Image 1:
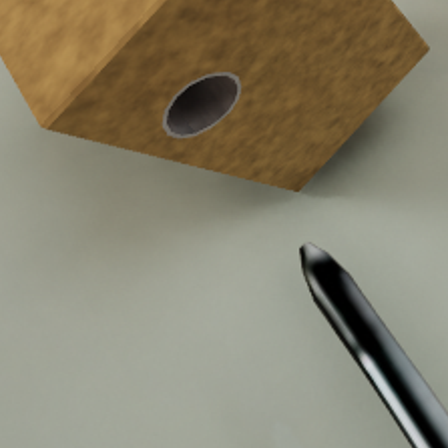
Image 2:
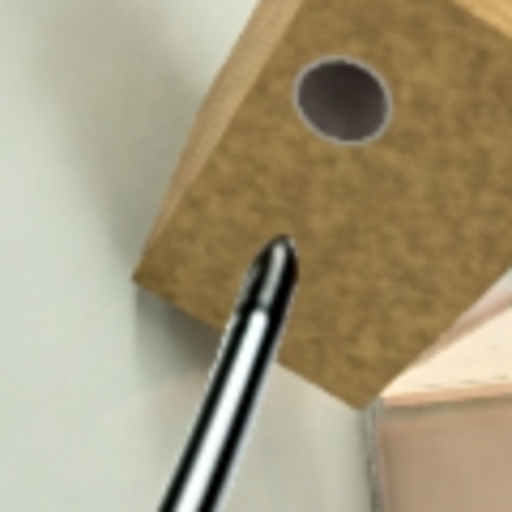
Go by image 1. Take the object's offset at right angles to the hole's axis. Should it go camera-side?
Yes.

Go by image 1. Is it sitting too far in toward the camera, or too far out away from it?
Too far out away from it

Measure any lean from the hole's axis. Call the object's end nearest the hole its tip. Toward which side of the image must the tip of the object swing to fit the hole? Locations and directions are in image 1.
Left

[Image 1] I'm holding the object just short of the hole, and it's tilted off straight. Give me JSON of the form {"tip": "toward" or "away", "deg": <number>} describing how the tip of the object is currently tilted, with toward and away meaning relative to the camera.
{"tip": "away", "deg": 4}

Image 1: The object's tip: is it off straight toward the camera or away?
Away, by 4°.

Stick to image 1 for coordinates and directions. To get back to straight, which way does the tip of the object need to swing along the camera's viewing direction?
Toward the camera
